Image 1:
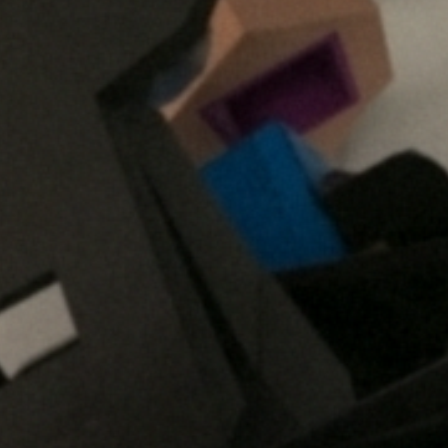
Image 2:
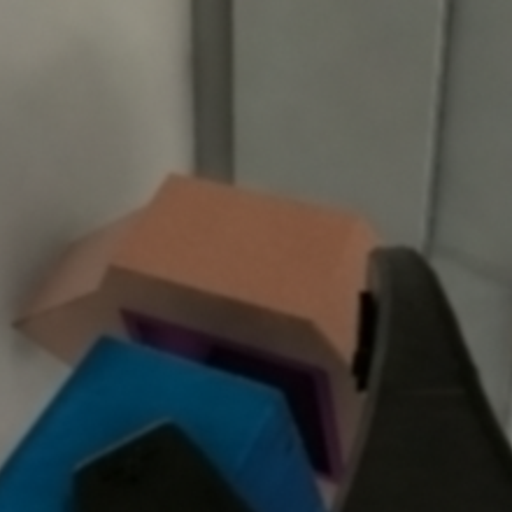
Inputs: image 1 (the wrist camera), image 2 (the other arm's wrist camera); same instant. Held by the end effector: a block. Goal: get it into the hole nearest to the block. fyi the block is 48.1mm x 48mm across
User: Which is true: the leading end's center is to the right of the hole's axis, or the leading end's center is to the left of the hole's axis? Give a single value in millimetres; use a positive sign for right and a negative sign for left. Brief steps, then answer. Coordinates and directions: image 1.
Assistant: Leading end at [244, 172], hole at [287, 105]
Gap along the axis ≈ 19.3 mm
Pushed straight in, it lands at [224, 128]
Its miss has a component of 66.5 px left
Scale that way ≈ 2.62 px/mm
Offset = 66.5 / 2.62 = 25.4 mm
Final answer: -25.4
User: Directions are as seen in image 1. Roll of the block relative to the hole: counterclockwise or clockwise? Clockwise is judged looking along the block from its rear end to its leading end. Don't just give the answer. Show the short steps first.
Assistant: Across its leading end, its midline runs from [188, 206] to [301, 136]
Matched to the hole, that would run from [184, 205] to [303, 139]
So it's rolled about 8° counterclockwise
Final answer: counterclockwise
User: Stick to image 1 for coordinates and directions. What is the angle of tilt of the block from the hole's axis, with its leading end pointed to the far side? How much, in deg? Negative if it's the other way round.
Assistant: -5
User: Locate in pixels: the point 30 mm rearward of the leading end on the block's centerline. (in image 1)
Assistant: [280, 254]
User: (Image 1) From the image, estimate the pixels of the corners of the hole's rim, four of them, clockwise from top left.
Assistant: [209, 110], [329, 40], [351, 102], [251, 159]
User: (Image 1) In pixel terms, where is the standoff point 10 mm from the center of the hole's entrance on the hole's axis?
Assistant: [298, 126]
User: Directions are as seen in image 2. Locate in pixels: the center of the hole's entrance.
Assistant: [235, 400]
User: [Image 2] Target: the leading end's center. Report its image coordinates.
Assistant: [217, 424]
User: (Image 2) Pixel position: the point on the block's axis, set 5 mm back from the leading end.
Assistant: [206, 443]
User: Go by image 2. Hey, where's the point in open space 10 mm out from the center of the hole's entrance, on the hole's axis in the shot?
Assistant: [219, 433]
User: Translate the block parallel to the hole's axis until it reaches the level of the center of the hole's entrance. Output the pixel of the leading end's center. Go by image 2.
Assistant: [251, 354]
